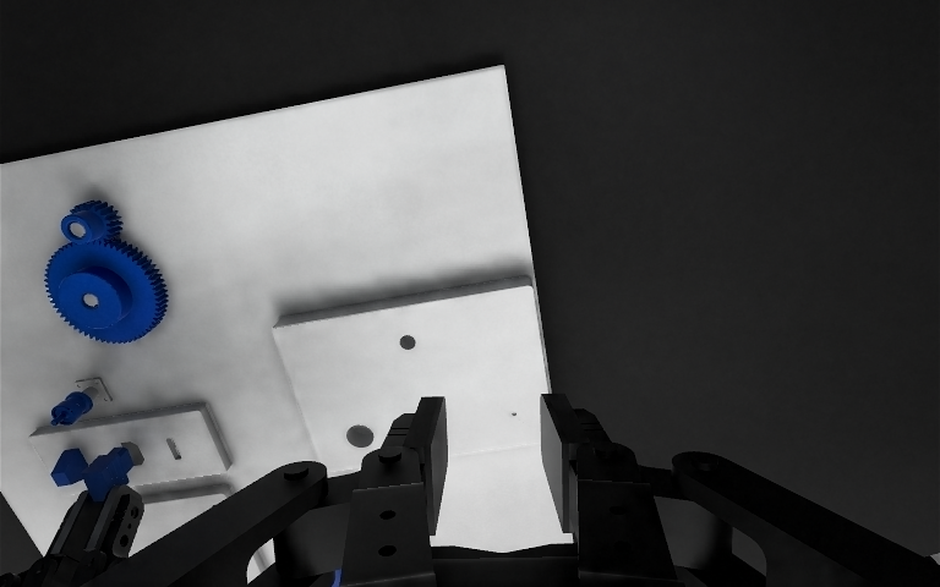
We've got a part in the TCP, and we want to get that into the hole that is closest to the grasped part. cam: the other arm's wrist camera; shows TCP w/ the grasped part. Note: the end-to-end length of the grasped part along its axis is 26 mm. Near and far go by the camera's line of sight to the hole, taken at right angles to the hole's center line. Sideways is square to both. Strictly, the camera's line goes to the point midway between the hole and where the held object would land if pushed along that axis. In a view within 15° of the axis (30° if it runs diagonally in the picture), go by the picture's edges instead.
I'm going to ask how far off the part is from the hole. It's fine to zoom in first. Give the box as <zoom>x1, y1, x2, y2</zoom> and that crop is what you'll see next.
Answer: <zoom>50, 390, 180, 520</zoom>
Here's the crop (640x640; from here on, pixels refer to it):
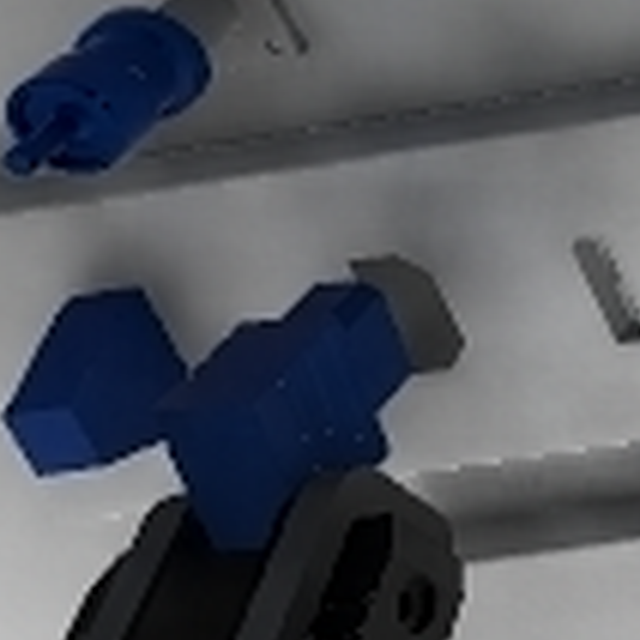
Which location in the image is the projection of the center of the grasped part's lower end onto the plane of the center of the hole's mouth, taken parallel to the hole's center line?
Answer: (407, 291)
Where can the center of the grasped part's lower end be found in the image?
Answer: (367, 334)
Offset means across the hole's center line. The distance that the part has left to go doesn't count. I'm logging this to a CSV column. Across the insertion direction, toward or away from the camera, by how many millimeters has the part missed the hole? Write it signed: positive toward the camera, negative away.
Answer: 2.9
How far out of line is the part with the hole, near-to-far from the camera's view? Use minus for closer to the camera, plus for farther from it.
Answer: -2.9 mm
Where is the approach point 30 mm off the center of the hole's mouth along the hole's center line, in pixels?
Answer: (259, 479)
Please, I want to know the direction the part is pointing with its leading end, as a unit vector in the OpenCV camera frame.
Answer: [0.00, -0.36, 0.93]
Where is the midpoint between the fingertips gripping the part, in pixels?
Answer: (289, 568)
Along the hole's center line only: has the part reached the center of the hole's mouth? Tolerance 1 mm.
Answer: No
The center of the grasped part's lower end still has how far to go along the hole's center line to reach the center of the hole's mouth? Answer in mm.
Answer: 8.3 mm
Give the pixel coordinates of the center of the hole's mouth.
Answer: (411, 314)
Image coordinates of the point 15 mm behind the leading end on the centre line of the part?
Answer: (291, 415)
